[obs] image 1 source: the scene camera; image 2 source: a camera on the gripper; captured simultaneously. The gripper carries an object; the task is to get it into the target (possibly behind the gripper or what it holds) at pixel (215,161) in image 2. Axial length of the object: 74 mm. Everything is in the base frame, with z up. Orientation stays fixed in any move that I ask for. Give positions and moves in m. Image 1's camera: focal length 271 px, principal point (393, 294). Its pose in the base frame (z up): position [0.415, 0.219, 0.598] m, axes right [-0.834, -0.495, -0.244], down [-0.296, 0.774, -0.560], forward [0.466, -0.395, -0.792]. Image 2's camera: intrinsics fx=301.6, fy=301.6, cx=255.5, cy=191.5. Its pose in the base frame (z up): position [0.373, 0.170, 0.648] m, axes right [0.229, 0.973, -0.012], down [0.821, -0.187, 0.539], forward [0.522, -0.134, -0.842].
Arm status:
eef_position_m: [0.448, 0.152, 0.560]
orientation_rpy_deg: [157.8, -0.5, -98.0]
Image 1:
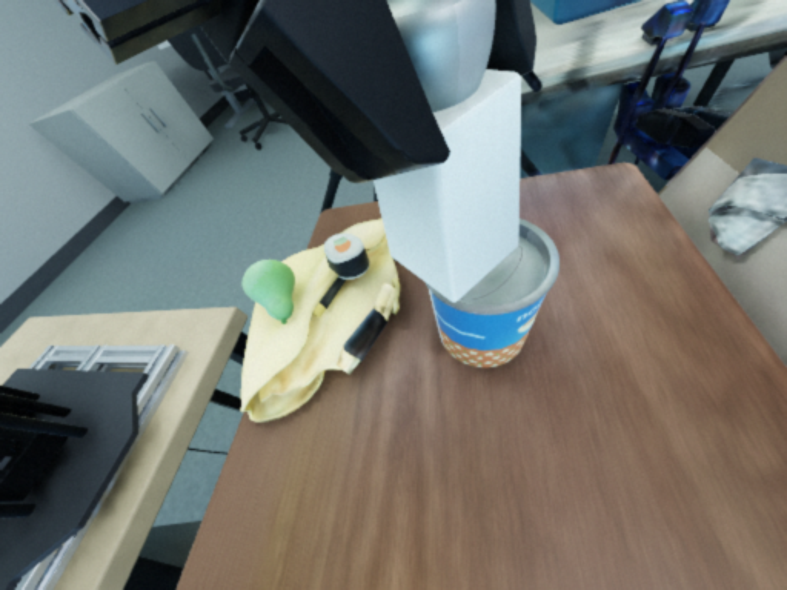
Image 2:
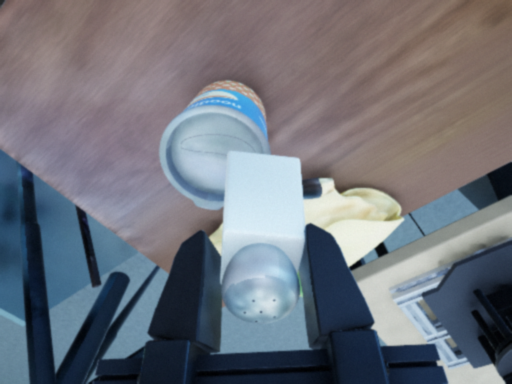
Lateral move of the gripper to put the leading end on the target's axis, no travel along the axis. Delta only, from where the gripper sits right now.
[-0.005, -0.026, 0.000]
